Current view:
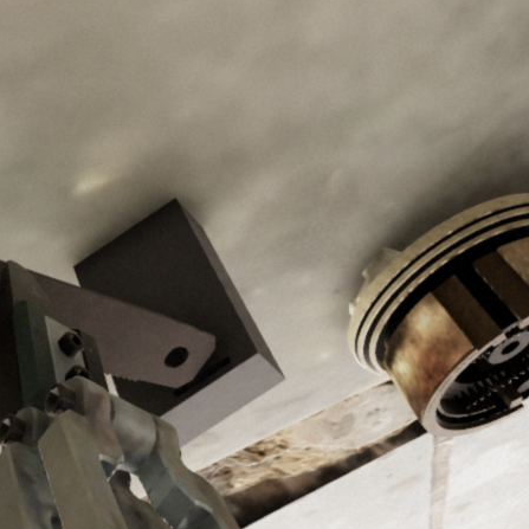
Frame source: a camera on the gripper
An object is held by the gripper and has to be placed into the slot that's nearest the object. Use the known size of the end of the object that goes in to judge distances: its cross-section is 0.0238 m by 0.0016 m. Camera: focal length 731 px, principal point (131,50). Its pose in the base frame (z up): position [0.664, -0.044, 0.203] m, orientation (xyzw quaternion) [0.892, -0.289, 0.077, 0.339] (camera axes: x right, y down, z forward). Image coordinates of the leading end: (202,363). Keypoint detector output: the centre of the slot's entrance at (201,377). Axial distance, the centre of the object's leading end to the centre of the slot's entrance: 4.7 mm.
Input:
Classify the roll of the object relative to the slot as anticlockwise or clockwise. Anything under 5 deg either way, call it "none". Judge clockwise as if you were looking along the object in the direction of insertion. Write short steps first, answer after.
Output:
Across its leading end, its midline runs from (188,381) to (215,344)
Matched to the slot, that would run from (185,376) to (219,349)
So it's rolled about 14° anticlockwise
So: Anticlockwise
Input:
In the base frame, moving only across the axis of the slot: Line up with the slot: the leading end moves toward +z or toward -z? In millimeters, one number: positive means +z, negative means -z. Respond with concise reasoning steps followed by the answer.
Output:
Move to the right ≈ -2.6 mm, along [0.93, 0.00, 0.38]
Move toward the bottom of the picture ≈ 3.2 mm, along [-0.38, 0.00, 0.93]
z: -2.6 × 0.38 + 3.2 × 0.93 = 2.0 mm
So: +2.0
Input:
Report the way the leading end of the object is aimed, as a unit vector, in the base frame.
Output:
[0.22, -0.97, -0.06]
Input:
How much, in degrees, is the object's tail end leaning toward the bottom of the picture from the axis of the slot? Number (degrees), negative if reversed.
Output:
+8
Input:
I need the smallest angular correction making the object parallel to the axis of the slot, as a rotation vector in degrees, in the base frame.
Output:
[-3, 0, -13]
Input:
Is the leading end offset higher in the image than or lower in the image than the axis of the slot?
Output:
Higher
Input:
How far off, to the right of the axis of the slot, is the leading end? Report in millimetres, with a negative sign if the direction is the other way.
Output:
+2.6
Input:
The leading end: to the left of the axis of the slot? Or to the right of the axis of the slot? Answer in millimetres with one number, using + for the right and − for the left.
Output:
+2.6
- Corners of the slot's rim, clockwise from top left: (172,392), (228,355), (231,362), (174,398)
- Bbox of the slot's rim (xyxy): [172, 355, 231, 398]
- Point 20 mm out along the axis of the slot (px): (178,359)
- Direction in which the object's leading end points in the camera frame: [0.61, 0.43, 0.66]
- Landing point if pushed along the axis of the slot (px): (207,367)
